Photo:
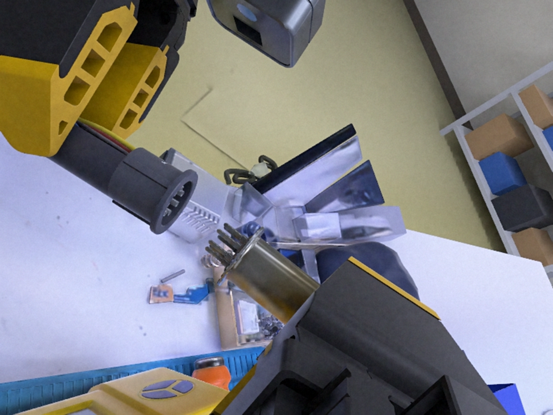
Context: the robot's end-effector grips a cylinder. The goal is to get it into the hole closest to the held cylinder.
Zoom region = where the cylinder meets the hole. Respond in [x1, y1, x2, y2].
[90, 110, 330, 350]
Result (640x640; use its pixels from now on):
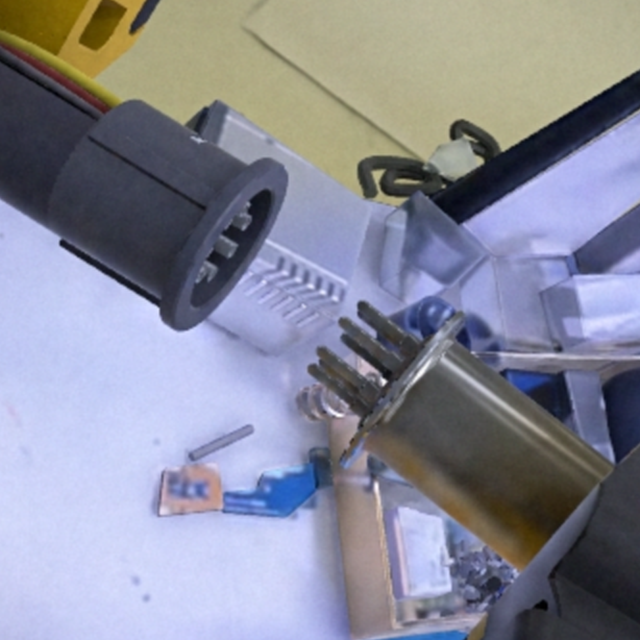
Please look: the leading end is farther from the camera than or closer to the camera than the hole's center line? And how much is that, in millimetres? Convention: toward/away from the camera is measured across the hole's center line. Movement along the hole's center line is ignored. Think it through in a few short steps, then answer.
Leading end at (335, 334), hole at (233, 249)
Gap along the axis ≈ 20.4 mm
Pushed straight in, it lands at (220, 263)
Its miss has a component of 3.0 px closer to the camera
Scale that way ≈ 1.65 px/mm
Offset = 3.0 / 1.65 = 1.8 mm
=> 1.8 mm closer
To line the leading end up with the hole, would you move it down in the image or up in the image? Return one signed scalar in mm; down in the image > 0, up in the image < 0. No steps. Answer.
-2.8
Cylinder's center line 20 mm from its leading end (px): (439, 416)
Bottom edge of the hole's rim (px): (194, 308)
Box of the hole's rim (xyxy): [192, 190, 273, 308]
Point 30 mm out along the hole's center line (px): (400, 352)
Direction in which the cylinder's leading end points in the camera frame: [-0.79, -0.61, 0.07]
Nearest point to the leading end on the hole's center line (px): (346, 319)
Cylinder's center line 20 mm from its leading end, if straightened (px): (448, 404)
